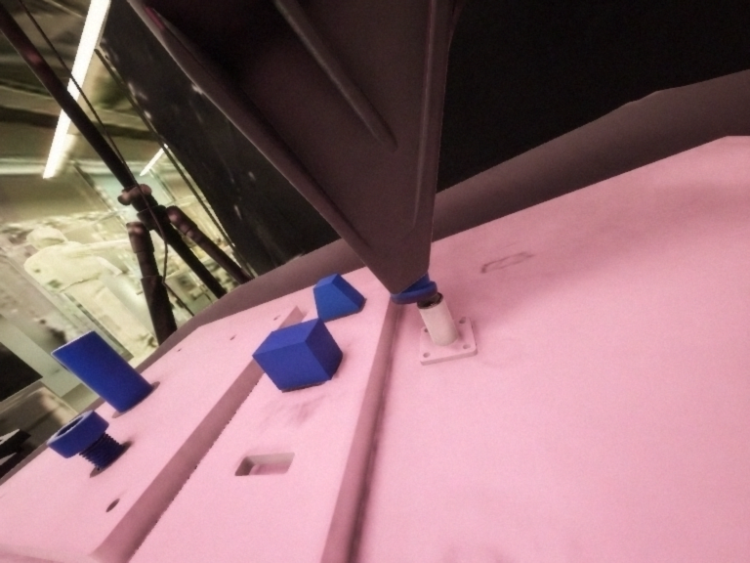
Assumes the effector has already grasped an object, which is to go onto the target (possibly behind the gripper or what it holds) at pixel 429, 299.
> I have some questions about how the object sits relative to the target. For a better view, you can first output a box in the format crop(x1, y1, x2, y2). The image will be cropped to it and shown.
crop(350, 240, 450, 340)
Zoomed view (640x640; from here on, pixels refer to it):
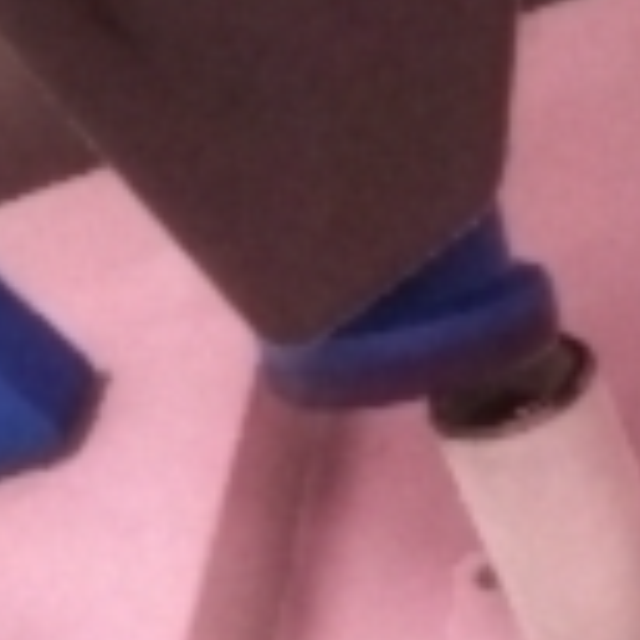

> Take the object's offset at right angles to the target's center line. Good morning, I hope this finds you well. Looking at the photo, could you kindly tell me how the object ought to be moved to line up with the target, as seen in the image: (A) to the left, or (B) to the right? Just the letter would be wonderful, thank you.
B

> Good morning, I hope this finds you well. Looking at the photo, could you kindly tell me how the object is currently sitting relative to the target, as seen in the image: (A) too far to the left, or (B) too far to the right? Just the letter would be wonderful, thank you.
A

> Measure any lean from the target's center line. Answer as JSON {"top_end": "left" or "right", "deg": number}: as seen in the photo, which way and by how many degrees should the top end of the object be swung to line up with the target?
{"top_end": "left", "deg": 11}

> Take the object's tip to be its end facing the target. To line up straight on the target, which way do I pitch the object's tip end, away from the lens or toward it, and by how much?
Away from the lens, 15°

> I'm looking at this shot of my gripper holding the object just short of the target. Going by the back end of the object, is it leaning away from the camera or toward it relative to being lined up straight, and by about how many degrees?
Away from the camera, 15°

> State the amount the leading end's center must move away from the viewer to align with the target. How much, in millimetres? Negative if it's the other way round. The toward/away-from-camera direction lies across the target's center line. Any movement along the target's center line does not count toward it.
-0.7
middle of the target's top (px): (506, 378)
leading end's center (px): (414, 365)
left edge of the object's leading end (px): (268, 397)
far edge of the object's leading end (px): (398, 336)
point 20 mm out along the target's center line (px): (347, 2)
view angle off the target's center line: 61°
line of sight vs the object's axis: 77°
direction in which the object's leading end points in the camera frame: [0.23, 0.96, 0.14]
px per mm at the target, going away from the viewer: 10.5
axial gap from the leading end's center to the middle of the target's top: 2.2 mm
